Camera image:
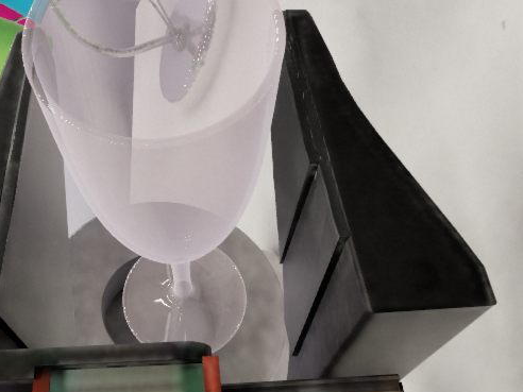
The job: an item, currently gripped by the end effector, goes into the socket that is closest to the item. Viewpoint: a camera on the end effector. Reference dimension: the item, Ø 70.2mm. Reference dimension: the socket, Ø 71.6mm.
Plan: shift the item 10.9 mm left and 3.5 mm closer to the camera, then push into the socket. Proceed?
No. Swing the item's back end 5.6° right and 9.9° farther from the camera, pivoting on its leading end. Then make that move, and push it straight in.
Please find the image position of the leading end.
(184, 298)
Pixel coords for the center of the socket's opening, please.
(163, 306)
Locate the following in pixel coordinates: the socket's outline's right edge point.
(223, 318)
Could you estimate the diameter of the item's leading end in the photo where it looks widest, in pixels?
122 px
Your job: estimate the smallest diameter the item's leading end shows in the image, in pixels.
118 px
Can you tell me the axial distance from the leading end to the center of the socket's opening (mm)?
8.8 mm
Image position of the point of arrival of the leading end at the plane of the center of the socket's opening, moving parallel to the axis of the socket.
(182, 304)
